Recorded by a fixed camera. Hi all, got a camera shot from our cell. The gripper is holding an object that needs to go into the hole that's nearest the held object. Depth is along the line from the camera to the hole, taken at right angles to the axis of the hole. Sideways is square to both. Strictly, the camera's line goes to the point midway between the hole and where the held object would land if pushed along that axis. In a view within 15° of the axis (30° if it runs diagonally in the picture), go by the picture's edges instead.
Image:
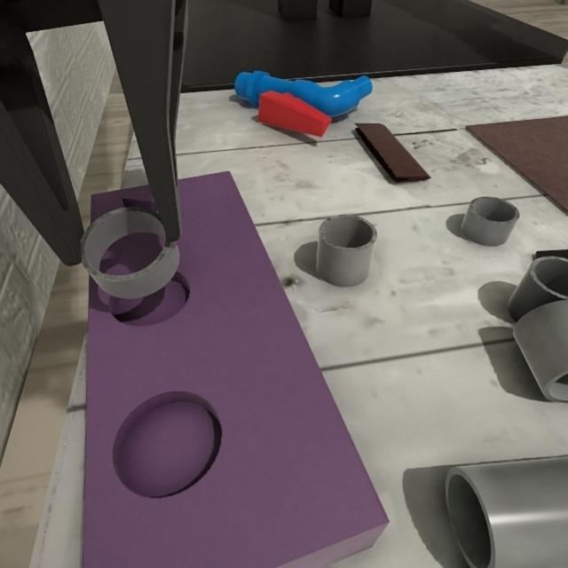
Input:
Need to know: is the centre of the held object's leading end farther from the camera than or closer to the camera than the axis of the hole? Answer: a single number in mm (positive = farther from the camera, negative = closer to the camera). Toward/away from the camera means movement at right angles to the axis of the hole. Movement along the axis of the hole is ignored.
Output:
0.0

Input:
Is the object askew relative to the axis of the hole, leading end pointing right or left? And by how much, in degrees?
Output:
right, 6°

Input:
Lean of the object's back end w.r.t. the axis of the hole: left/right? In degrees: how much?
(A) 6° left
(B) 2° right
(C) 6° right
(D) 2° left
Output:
A

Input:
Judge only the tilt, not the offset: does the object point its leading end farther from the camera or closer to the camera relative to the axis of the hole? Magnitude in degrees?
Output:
farther, 13°

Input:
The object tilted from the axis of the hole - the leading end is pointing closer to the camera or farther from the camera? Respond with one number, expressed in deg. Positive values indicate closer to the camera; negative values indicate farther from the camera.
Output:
-13
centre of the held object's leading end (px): (137, 261)
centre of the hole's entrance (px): (149, 294)
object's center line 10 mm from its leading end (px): (126, 243)
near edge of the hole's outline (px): (160, 322)
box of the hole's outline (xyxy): [108, 267, 189, 325]
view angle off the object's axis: 38°
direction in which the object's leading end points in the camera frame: [-0.01, 0.50, 0.87]
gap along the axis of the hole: 16.1 mm
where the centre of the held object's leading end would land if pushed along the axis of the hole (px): (149, 294)
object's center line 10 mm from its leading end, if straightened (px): (128, 237)
